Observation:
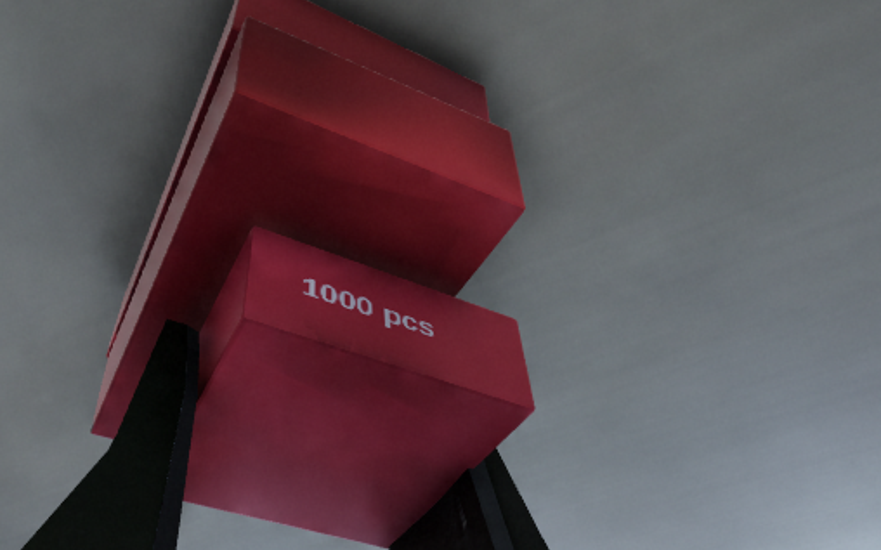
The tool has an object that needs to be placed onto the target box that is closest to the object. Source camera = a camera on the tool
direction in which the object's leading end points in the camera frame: [-0.01, -0.74, 0.67]
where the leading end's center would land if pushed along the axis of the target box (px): (330, 356)
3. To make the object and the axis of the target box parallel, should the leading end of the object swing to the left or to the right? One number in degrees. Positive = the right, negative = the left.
0
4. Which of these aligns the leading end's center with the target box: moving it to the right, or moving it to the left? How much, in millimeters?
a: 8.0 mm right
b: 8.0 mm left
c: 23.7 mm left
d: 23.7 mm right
b
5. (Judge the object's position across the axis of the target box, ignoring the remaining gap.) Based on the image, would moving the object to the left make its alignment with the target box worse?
No
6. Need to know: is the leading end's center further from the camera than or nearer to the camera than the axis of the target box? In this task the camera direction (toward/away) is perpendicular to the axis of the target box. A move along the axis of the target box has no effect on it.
further
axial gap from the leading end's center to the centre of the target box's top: 1.6 mm
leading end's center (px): (330, 364)
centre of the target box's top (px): (277, 338)
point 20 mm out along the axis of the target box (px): (269, 450)
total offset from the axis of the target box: 8.8 mm
